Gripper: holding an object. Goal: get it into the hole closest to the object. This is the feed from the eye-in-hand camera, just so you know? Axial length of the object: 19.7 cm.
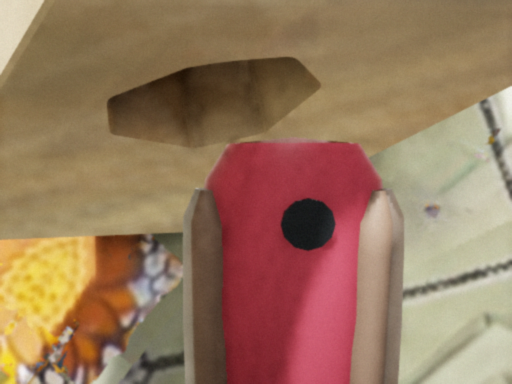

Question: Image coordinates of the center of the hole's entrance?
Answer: (213, 108)

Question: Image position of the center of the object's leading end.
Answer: (293, 137)

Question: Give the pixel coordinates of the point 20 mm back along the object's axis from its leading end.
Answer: (291, 283)

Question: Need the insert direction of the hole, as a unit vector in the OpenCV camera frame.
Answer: [-0.19, -0.95, 0.25]

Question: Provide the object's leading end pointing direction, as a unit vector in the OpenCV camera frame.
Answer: [0.01, -1.00, -0.05]

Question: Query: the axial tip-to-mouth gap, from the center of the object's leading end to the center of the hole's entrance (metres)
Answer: 0.013

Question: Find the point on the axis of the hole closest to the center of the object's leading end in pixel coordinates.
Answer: (228, 183)

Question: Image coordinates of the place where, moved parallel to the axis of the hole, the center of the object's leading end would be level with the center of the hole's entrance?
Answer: (274, 50)

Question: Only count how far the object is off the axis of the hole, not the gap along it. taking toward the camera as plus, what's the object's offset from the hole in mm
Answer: +16 mm

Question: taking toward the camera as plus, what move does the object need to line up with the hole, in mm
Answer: -16 mm

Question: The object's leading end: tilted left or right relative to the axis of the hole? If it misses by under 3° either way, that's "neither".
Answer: right

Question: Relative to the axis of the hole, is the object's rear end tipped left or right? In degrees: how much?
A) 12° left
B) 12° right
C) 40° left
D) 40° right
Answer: A

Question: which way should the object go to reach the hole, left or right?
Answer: left

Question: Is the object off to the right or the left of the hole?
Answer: It's off to the right.

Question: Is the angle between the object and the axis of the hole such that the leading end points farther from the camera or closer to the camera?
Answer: closer

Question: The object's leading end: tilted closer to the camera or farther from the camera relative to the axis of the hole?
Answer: closer
